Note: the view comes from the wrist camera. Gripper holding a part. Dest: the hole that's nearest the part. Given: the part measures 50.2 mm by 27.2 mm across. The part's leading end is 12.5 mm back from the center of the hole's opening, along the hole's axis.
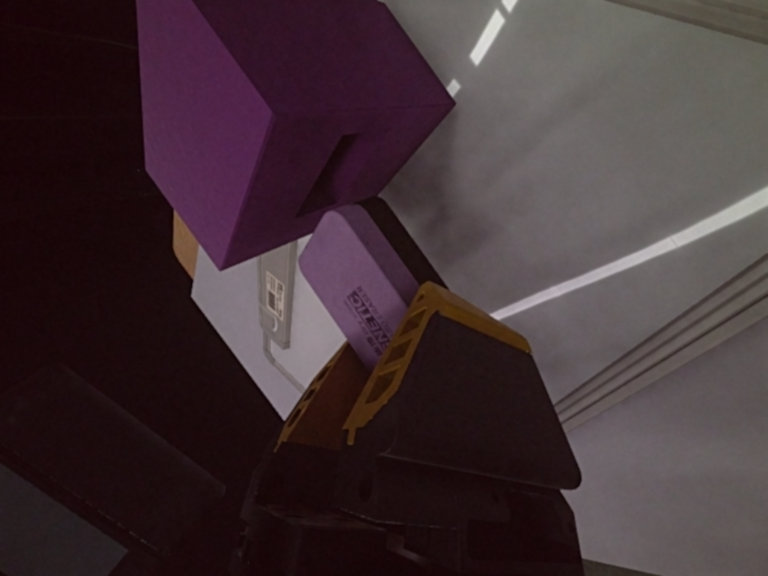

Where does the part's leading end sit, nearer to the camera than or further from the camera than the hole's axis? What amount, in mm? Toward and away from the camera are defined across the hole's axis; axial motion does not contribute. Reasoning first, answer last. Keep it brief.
Leading end at [331, 226], hole at [338, 176]
Gap along the axis ≈ 12.5 mm
Pushed straight in, it lands at [316, 205]
Its miss has a component of 9.2 px further from the camera
Scale that way ≈ 0.8 px/mm
Offset = 9.2 / 0.8 = 11.5 mm
=> further, 11.5 mm

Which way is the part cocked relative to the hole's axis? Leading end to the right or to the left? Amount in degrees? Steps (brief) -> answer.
Leading end at [331, 226]
50 mm back along its center line: [392, 312]
If it were straight, that would be at [393, 311]
The difference has a component of 0.7 px to the left
At about 2.13 px/mm, that's 0.7 / 2.13 = 0.3 mm
Its tail end leans asin(0.3 / 50) = 0° that way
=> 0 degrees

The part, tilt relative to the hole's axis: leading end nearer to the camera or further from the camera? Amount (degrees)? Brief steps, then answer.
If it were straight, the part would be seen about 75° from end-on
It's seen about 72° from end-on
Its tail end leans 75 - 72 = 3° nearer to the camera, so its leading end points further from the camera
=> further, 3 degrees

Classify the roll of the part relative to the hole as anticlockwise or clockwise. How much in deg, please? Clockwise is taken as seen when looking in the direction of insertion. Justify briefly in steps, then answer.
Across its leading end, its midline runs from [308, 234] to [351, 219]
Matched to the hole, that would run from [309, 234] to [351, 219]
So it's rolled about 1° anticlockwise
=> anticlockwise, 1 degree

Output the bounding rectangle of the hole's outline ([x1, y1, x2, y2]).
[293, 128, 391, 219]

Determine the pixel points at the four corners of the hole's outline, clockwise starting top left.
[342, 134], [391, 128], [336, 203], [293, 219]

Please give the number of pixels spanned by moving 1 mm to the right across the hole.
2.3
